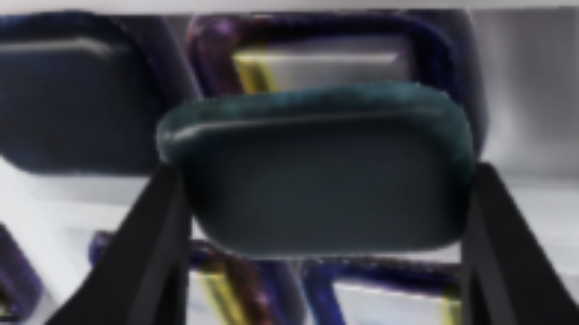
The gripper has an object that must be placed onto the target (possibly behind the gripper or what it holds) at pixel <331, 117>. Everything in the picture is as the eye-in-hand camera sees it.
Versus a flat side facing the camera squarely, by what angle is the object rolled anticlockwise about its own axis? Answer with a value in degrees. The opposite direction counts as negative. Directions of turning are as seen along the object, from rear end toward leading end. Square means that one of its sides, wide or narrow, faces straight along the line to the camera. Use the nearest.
16.0

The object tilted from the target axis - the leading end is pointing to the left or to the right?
left

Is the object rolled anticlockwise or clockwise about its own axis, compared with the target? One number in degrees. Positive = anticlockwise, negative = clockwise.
-3.0
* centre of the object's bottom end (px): (320, 176)
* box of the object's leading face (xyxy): [136, 73, 486, 252]
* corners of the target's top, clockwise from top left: (226, 53), (403, 50), (432, 179), (271, 172)
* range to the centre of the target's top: 15.3 cm
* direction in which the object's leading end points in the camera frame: [0.13, -0.79, 0.60]
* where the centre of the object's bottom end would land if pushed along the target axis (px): (343, 120)
